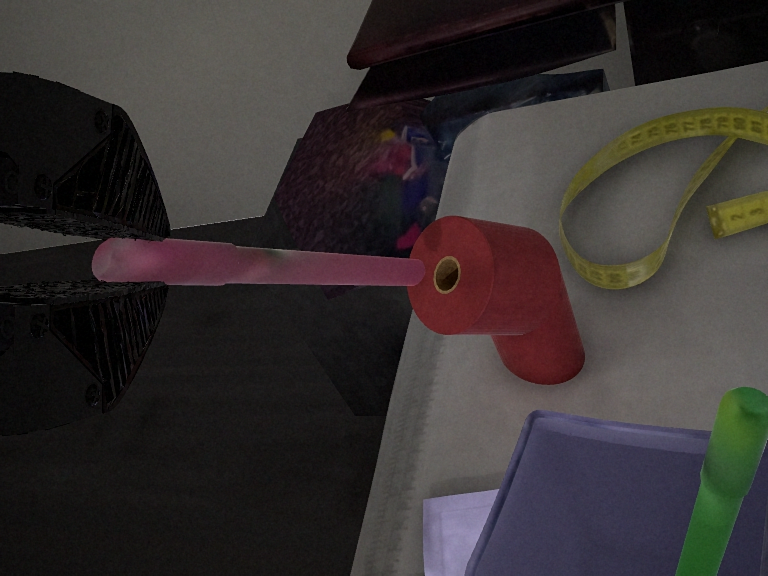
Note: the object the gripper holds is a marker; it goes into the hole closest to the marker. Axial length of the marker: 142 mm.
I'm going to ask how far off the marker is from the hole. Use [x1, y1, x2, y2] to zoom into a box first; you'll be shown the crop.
[290, 200, 470, 380]
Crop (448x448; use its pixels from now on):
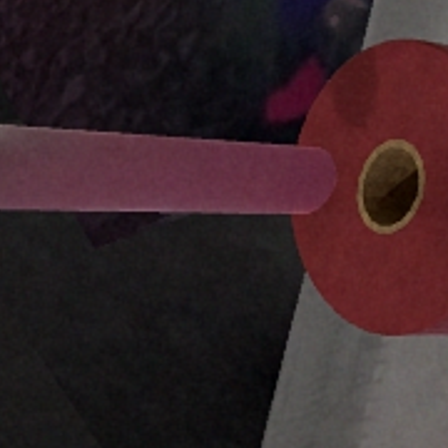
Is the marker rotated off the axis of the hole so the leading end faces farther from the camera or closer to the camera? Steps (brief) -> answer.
If it were straight, the marker would be seen about 46° from end-on
It's seen about 34° from end-on
Its rear end leans 46 - 34 = 12° closer to the camera, so its leading end points farther from the camera
Final answer: Farther
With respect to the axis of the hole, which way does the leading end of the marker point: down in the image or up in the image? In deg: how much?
Up, 1 degree
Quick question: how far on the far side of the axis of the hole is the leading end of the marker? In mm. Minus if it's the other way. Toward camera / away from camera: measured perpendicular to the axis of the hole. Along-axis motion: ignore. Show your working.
Leading end at x=320, y=180, hole at x=390, y=186
Gap along the axis ≈ 14.8 mm
Pushed straight in, it lands at x=382, y=185
Its miss has a component of 7.7 px farther from the camera
Scale that way ≈ 4.23 px/mm
Offset = 7.7 / 4.23 = 1.8 mm
Final answer: +1.8
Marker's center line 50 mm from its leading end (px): x=123, y=169
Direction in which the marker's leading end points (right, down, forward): [0.60, 0.01, 0.80]
